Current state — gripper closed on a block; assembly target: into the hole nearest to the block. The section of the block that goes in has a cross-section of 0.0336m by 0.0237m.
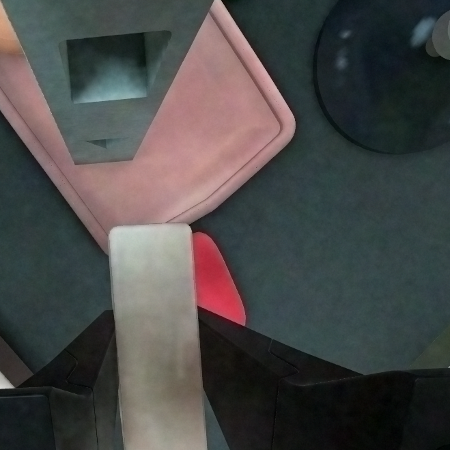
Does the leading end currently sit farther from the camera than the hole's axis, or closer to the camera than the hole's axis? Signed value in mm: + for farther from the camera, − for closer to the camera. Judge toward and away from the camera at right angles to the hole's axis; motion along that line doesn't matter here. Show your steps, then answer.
Leading end at (142, 225), hole at (112, 74)
Gap along the axis ≈ 41.1 mm
Pushed straight in, it lands at (133, 96)
Its miss has a component of 23.9 px farther from the camera
Scale that way ≈ 1.5 px/mm
Offset = 23.9 / 1.5 = 15.9 mm
Answer: 15.9
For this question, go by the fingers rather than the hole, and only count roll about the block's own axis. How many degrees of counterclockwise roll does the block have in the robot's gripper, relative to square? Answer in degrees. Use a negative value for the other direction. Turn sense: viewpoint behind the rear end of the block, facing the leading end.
-2
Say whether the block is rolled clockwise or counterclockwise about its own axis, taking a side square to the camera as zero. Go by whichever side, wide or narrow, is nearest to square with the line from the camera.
clockwise
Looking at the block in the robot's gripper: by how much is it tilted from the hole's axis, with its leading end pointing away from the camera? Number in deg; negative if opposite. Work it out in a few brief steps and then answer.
If it were straight, the block would be seen about 91° from end-on
It's seen about 88° from end-on
Its rear end leans 91 - 88 = 3° closer to the camera, so its leading end points farther from the camera
Answer: 3
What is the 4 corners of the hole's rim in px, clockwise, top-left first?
(56, 39), (173, 29), (148, 97), (72, 103)
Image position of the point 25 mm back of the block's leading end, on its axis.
(147, 300)
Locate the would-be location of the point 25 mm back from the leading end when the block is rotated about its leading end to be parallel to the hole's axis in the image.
(147, 299)
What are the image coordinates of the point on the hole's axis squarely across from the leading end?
(124, 228)
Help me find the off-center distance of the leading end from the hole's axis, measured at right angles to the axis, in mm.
16.9
